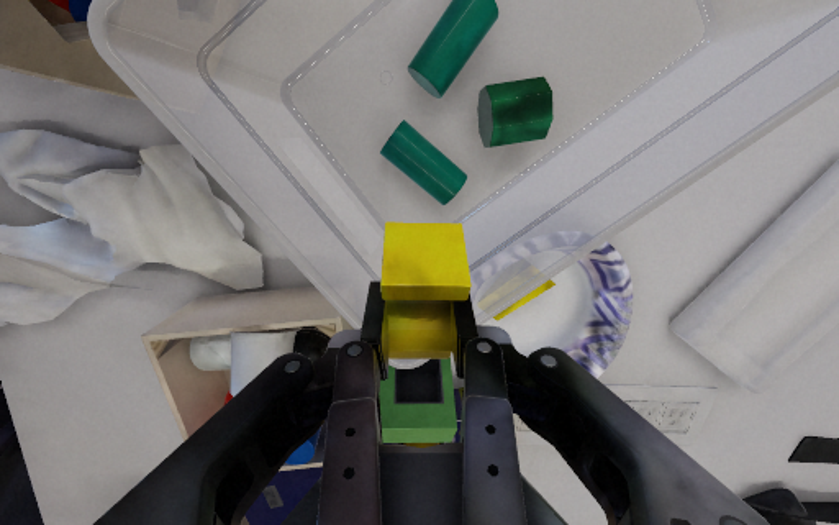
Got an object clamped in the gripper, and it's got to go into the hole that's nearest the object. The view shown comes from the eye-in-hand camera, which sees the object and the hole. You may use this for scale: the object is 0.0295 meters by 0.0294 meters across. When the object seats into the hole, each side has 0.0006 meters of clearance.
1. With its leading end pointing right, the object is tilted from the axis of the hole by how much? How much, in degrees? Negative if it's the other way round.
0

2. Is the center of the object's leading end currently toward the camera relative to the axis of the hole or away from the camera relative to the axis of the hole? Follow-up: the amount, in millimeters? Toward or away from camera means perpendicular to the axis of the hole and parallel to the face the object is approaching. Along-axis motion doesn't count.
Toward, 9.5 mm

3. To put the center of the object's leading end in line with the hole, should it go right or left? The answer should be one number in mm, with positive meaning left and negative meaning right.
-3.8

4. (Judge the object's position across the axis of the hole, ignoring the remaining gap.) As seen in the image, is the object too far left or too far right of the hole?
Too far left

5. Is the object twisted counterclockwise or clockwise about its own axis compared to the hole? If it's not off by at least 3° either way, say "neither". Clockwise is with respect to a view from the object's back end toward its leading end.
neither

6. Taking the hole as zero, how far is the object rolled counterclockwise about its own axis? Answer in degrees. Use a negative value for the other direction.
0

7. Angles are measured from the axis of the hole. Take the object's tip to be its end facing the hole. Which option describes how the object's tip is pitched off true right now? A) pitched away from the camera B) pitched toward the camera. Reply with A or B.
A

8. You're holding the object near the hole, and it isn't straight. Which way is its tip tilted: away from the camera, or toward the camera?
away
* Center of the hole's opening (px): (418, 379)
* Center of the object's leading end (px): (417, 330)
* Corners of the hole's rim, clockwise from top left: (397, 358), (438, 358), (442, 401), (396, 402)
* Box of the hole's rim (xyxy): [396, 358, 442, 402]
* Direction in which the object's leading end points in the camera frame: [-0.05, 0.63, 0.77]
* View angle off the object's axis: 28°

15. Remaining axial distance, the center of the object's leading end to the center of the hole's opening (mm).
Unclear at this size: roughly 71 to 96 mm. A closer look would help.
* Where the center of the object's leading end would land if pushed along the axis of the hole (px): (411, 392)
